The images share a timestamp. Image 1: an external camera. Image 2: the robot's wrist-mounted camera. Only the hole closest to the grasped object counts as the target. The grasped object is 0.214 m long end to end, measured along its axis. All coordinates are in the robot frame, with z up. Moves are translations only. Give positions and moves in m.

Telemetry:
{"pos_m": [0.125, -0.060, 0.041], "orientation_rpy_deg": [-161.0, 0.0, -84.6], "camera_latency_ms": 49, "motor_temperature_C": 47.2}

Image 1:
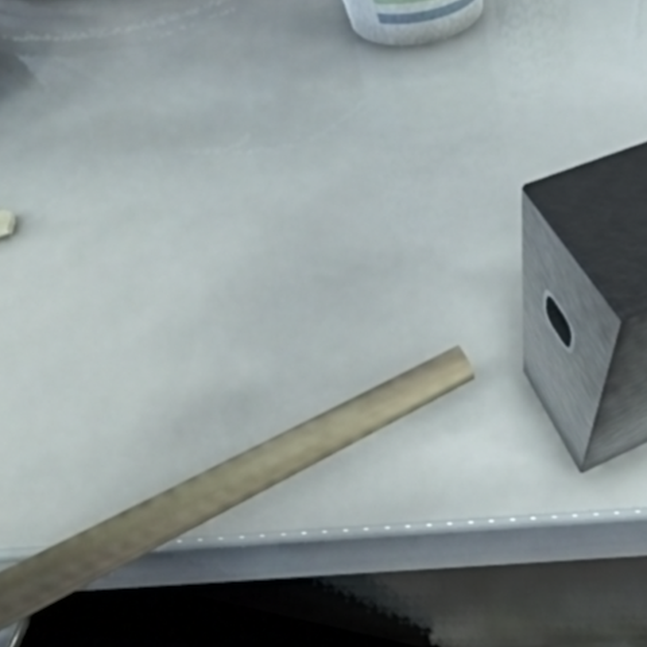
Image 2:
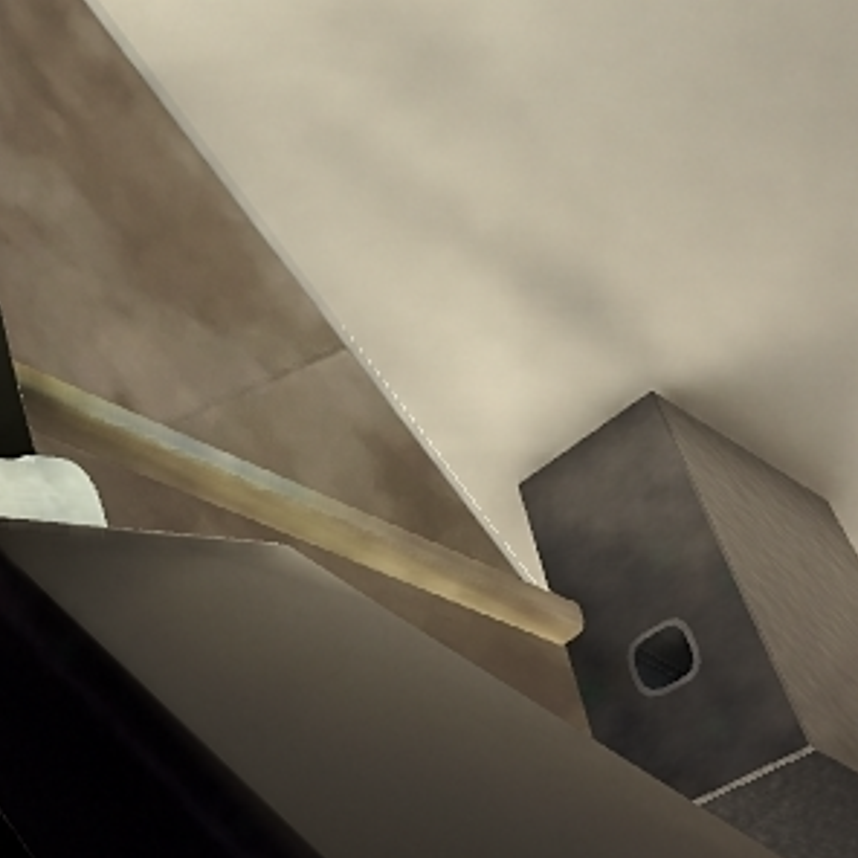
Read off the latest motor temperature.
47.2 C
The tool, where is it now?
[0.125, -0.060, 0.041]
